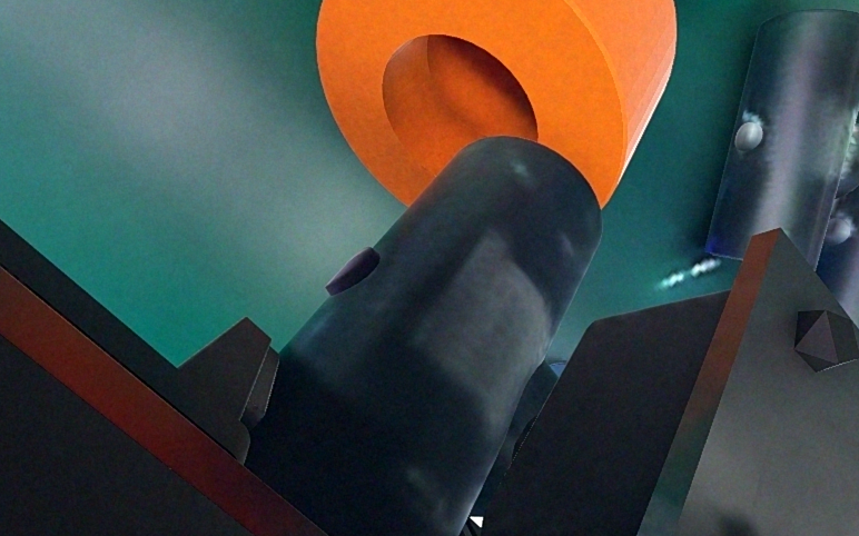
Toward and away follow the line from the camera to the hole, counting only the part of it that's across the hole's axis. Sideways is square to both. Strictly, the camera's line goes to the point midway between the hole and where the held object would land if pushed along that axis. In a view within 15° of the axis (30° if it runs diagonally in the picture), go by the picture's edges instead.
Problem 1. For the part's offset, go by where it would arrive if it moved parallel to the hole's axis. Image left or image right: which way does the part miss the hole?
Image right

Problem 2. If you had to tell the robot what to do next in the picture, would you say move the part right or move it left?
I'd say move it left.

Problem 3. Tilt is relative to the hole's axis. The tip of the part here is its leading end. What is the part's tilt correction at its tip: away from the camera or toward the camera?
The tip needs 4° toward the camera.
